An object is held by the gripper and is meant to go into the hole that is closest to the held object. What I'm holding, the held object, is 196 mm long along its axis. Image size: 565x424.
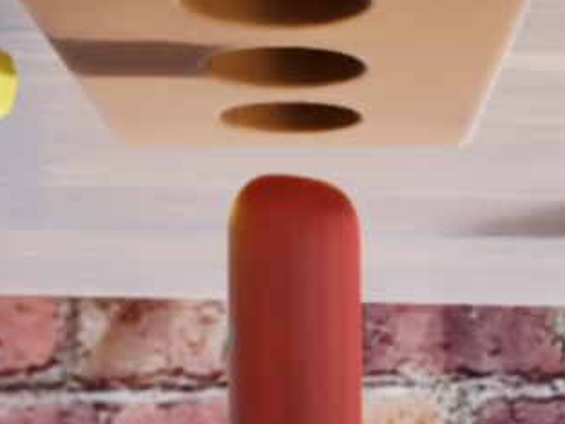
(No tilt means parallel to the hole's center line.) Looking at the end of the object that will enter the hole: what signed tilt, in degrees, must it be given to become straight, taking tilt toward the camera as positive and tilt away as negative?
5°

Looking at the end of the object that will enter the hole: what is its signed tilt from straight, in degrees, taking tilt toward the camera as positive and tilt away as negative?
-5°

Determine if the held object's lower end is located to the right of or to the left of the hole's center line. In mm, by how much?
Right, 1.3 mm

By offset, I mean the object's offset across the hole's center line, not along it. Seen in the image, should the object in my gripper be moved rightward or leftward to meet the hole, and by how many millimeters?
Leftward, 1.3 mm

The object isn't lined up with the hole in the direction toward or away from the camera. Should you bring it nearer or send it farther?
Farther

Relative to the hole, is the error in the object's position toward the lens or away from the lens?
Toward the lens

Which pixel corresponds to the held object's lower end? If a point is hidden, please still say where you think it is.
(293, 179)

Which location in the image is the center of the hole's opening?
(282, 68)

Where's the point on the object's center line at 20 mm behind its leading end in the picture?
(279, 357)

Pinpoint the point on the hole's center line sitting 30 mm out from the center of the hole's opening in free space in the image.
(282, 324)

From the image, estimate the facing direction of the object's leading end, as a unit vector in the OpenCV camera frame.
[0.08, -0.89, 0.44]

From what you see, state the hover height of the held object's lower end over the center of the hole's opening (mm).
14.2 mm

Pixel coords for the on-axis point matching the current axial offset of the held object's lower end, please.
(282, 185)

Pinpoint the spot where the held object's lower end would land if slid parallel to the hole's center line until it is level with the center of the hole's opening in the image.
(293, 61)
